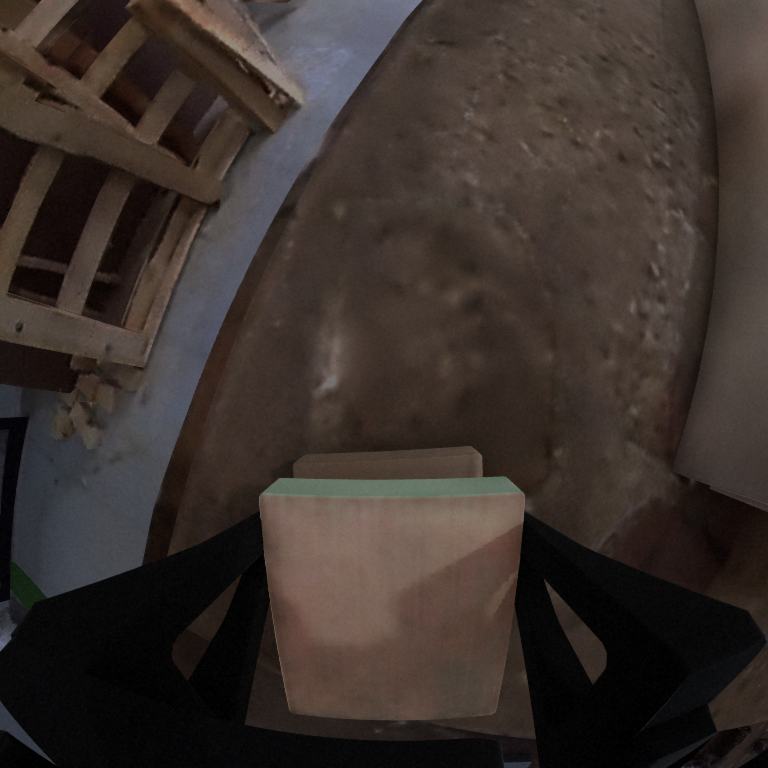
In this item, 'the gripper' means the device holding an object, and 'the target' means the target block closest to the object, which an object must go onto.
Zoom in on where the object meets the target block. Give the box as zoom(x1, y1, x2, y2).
zoom(210, 400, 560, 750)
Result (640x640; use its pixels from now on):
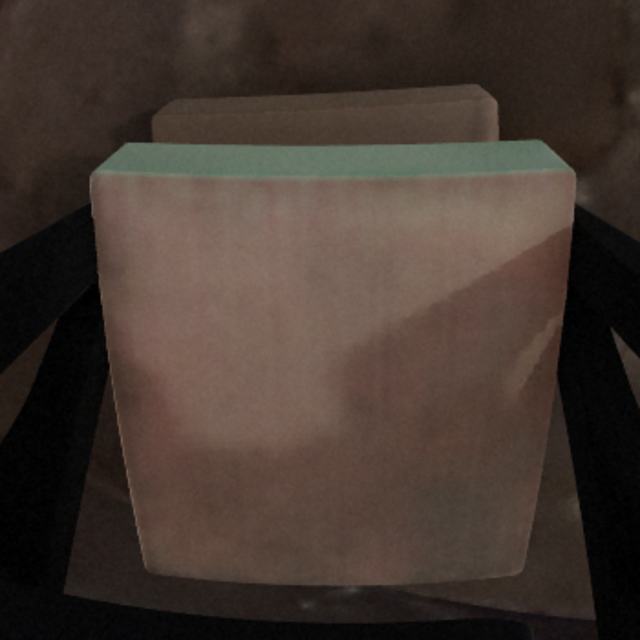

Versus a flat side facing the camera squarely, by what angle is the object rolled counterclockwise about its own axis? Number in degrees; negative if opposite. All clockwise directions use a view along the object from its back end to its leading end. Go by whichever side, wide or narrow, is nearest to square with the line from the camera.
+1

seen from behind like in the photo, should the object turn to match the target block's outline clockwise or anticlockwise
anticlockwise

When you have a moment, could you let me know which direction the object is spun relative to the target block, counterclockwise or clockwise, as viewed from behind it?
Clockwise

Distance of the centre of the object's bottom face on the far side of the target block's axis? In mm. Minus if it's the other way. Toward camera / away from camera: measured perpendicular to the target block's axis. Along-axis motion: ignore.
+0.7

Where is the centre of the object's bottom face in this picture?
(334, 367)

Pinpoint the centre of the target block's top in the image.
(333, 300)

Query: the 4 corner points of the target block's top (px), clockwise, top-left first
(147, 112), (500, 94), (494, 441), (191, 453)

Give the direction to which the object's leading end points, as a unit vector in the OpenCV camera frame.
[0.03, -0.02, 1.00]

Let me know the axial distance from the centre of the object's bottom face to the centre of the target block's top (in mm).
26.2 mm

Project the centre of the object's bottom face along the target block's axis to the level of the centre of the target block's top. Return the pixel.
(335, 303)

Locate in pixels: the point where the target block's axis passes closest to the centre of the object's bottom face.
(332, 364)
